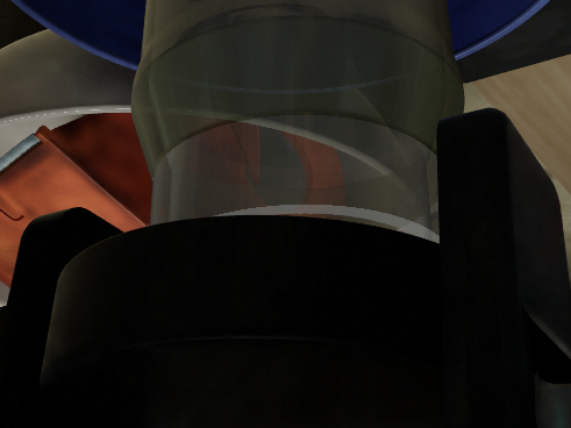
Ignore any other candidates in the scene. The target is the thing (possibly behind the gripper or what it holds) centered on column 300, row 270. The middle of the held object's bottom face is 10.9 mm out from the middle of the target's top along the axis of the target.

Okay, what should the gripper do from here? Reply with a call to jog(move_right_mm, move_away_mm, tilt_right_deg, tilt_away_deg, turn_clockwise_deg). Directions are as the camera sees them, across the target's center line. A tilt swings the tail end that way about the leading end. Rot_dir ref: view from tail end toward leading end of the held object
jog(2.0, 16.1, 3, 0, 0)
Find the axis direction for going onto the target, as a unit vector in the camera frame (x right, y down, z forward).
[-0.02, -0.83, 0.55]
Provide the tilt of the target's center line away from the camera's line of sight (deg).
68 degrees
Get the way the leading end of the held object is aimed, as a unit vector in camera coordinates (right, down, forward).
[0.03, -0.83, 0.55]
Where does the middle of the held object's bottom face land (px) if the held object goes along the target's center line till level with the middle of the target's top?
(284, 219)
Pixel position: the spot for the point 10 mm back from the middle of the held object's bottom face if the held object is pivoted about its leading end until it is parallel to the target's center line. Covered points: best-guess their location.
(284, 400)
